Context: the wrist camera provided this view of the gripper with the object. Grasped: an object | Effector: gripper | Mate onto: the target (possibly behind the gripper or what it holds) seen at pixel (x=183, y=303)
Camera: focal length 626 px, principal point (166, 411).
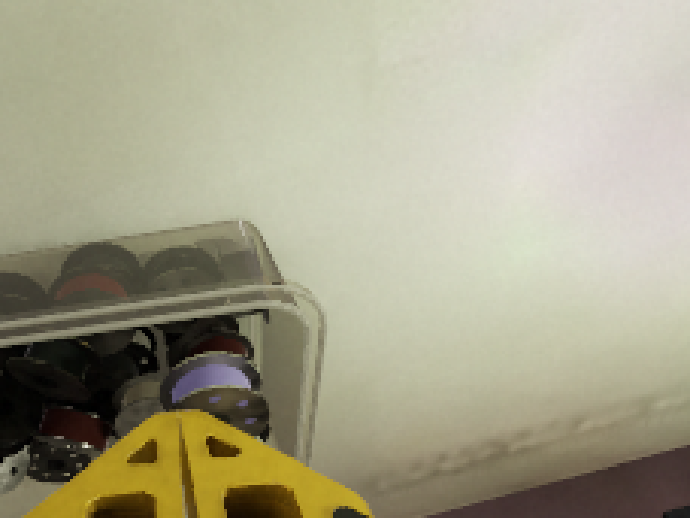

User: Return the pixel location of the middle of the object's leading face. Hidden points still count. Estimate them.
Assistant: (210, 388)

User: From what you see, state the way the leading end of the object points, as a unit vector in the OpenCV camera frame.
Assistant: [-0.10, -0.77, 0.63]

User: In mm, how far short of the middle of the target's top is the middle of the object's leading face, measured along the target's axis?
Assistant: 34 mm

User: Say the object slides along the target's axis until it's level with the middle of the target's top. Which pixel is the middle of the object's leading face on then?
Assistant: (190, 280)

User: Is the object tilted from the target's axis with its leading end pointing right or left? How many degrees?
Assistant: 1 degree left

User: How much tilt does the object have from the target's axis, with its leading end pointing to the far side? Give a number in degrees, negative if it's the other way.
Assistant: 1

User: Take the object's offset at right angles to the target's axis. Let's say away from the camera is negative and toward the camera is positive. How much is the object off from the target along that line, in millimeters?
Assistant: +7 mm

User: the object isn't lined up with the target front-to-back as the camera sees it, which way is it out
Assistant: forward, toward the camera

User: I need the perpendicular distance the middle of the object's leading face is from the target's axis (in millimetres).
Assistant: 7
